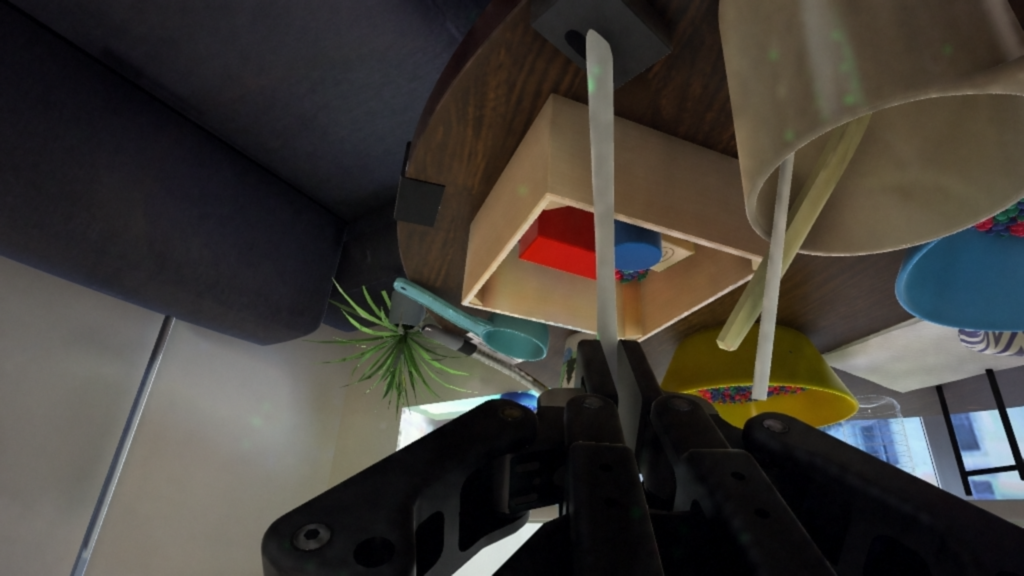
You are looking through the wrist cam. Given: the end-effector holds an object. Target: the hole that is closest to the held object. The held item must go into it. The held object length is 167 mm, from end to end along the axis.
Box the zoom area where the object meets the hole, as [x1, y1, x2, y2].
[570, 0, 750, 180]
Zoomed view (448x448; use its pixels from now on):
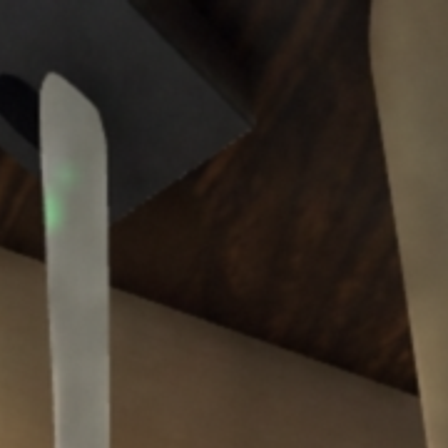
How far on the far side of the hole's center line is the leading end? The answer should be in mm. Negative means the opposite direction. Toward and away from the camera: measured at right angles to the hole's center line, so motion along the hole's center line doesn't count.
-12.5
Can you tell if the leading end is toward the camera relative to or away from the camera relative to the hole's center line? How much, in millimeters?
toward, 12.5 mm
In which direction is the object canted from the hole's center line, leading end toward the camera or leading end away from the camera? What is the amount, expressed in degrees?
toward, 4°
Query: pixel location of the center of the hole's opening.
(31, 116)
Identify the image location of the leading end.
(72, 96)
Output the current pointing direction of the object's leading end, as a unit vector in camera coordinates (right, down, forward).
[0.04, -0.92, 0.39]
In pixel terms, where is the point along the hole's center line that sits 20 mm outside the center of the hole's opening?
(30, 203)
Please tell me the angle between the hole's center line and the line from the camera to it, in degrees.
40°
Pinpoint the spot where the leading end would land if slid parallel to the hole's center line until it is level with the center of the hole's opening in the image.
(72, 48)
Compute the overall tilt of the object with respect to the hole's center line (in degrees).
4°
